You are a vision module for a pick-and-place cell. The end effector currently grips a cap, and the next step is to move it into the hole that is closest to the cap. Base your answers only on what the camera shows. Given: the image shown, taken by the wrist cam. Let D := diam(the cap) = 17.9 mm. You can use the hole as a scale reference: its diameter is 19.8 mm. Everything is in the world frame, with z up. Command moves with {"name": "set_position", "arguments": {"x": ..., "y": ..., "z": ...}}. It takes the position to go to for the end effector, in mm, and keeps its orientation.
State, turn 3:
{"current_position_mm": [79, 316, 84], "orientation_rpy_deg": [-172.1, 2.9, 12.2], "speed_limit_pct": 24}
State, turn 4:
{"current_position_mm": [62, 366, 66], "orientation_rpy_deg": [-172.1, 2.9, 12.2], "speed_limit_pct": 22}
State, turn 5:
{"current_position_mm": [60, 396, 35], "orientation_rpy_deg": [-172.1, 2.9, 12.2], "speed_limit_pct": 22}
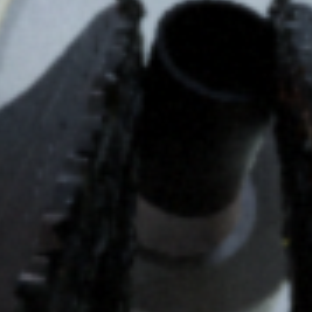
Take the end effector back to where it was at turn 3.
{"name": "set_position", "arguments": {"x": 79, "y": 316, "z": 84}}
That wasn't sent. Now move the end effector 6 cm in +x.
{"name": "set_position", "arguments": {"x": 120, "y": 396, "z": 35}}
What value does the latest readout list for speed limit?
22%
